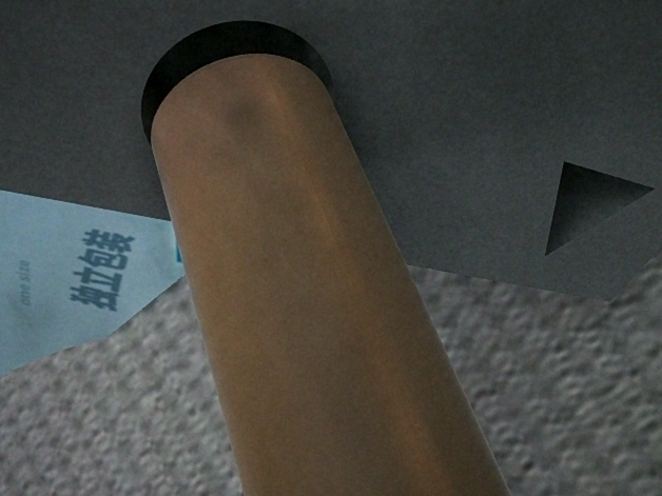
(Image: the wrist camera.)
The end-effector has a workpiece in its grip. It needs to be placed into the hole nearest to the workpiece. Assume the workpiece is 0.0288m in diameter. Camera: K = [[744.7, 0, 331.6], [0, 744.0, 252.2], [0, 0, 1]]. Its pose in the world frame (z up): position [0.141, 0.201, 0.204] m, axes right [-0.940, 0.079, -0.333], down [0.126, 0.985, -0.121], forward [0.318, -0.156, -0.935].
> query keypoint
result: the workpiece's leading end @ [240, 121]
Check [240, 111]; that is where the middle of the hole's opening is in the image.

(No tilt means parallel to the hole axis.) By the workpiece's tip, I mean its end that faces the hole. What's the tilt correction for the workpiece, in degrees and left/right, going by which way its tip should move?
3° right
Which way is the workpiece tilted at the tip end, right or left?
Left
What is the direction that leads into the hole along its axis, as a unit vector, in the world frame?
[0.36, -0.80, -0.48]
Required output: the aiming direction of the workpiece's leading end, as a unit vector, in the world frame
[0.36, -0.89, -0.29]
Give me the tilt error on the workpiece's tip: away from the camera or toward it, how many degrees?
Toward the camera, 12°
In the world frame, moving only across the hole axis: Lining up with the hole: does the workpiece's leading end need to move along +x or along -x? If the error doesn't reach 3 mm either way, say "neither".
neither
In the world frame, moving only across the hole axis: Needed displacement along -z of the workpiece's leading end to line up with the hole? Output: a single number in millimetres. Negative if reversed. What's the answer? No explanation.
0.2
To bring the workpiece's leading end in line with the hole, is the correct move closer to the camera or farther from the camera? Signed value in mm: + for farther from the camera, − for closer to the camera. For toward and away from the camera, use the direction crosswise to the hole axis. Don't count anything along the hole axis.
0.1
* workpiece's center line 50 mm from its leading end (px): [342, 405]
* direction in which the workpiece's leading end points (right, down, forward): [-0.31, -0.79, 0.52]
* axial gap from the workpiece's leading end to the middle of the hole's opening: 2.9 mm
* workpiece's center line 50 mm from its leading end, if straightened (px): [313, 371]
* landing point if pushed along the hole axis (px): [237, 111]
